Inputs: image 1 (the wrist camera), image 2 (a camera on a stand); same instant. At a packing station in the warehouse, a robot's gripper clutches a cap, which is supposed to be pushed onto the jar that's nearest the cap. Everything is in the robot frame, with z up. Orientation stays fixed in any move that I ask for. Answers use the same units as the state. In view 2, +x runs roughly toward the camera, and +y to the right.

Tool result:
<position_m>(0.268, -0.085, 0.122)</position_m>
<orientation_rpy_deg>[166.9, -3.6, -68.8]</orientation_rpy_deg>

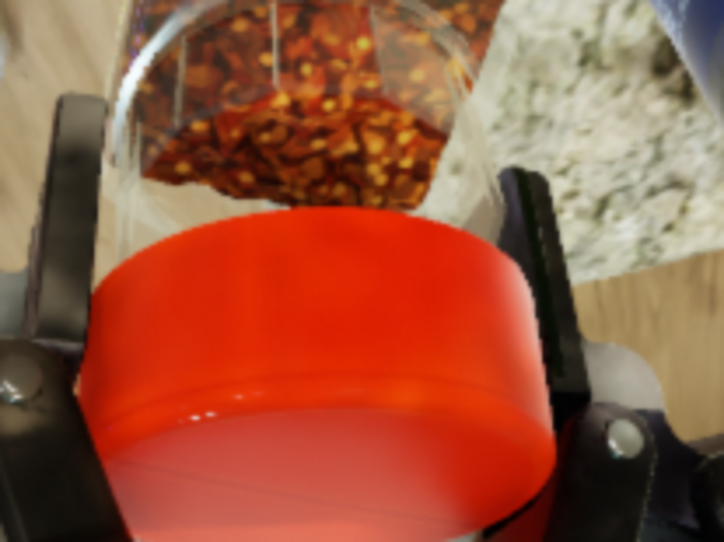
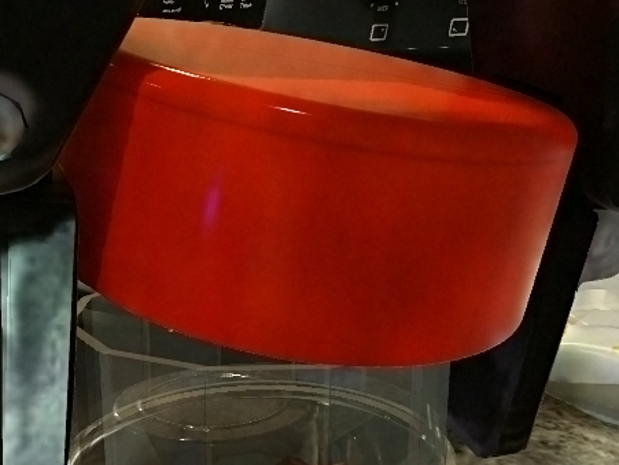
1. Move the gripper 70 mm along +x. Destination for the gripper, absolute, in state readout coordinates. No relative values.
(0.338, -0.085, 0.122)

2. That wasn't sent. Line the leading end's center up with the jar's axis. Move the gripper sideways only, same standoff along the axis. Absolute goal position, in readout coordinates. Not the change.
(0.262, -0.089, 0.122)
